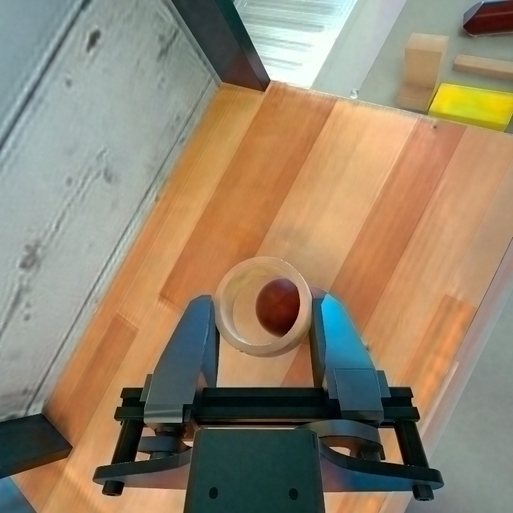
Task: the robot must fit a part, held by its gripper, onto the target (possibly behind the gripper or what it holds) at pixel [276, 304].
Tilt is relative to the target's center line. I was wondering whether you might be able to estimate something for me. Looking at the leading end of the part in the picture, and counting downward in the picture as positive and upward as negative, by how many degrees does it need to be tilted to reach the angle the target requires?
-8°
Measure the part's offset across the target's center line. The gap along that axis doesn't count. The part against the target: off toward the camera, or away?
away
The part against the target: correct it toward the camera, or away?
toward the camera
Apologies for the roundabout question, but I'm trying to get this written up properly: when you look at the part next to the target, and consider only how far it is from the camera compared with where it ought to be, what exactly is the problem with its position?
It's too far from the camera
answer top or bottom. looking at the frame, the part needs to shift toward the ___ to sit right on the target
top
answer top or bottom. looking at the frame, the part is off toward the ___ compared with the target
bottom
